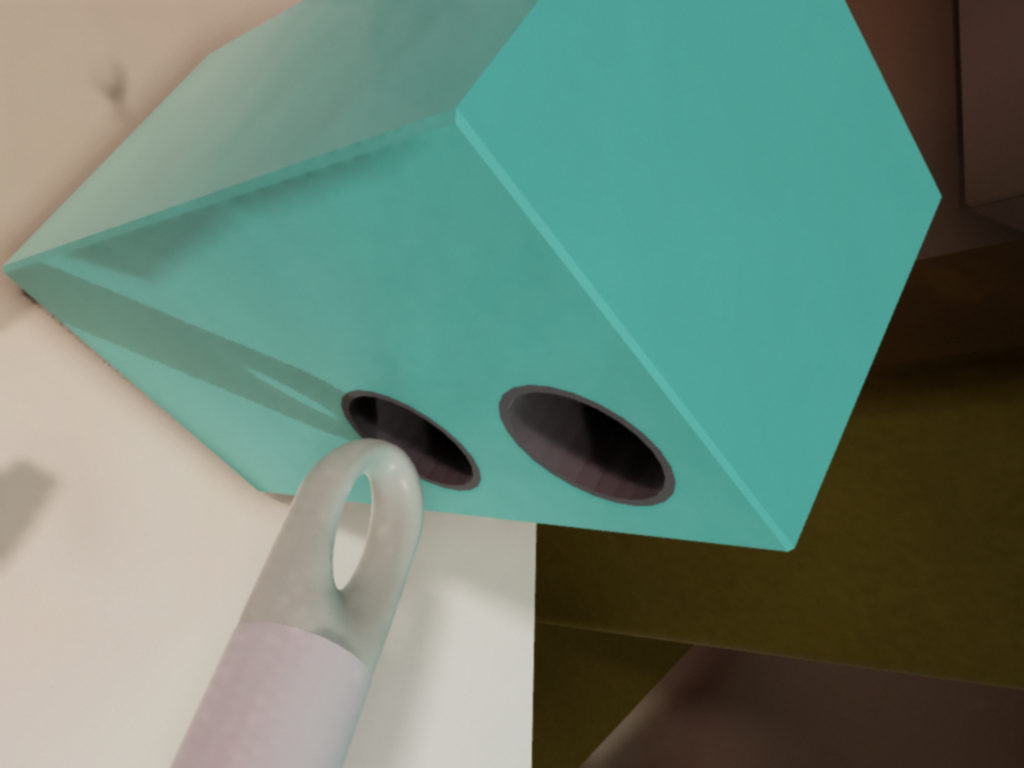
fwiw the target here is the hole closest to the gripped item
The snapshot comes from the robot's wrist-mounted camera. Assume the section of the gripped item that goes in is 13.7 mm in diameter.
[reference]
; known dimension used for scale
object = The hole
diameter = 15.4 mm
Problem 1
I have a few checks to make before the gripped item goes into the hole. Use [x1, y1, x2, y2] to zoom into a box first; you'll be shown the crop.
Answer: [0, 148, 620, 768]
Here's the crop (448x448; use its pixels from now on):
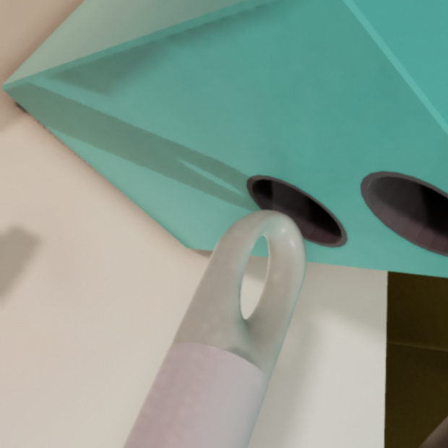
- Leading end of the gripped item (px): [278, 217]
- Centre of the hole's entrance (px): [296, 212]
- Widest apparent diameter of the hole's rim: 104 px
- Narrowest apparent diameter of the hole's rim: 37 px
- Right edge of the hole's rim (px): [339, 240]
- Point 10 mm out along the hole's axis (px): [260, 267]
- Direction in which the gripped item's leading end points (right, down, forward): [0.23, -0.74, 0.63]
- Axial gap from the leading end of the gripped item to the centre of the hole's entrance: 2.0 mm
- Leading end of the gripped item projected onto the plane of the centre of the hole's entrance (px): [285, 207]

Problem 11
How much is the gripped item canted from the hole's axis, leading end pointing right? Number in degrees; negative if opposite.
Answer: -10.1

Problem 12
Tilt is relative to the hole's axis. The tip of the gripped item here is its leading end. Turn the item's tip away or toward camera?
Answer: toward

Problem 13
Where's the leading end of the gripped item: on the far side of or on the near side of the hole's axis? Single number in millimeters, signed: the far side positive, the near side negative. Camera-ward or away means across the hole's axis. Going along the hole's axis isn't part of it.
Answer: 0.6
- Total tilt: 17.2 degrees
